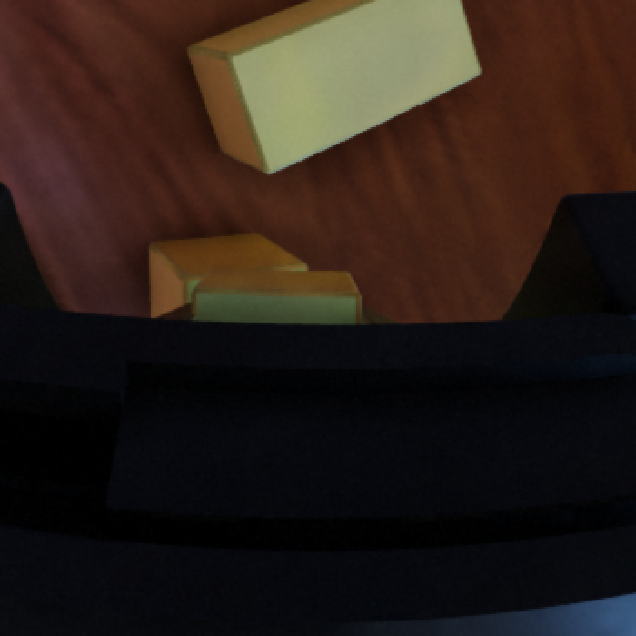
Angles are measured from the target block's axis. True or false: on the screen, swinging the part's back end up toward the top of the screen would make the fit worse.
True
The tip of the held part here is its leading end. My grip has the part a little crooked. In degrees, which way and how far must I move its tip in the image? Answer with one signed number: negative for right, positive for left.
23°
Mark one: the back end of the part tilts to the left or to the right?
left
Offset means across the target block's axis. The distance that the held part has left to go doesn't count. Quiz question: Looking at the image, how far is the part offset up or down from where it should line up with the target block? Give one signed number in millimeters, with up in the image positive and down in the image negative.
+4.1 mm
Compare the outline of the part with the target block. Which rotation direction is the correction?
Counterclockwise
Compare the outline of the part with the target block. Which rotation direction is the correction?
Counterclockwise
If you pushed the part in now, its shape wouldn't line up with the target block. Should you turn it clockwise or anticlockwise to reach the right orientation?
Turn it anticlockwise.
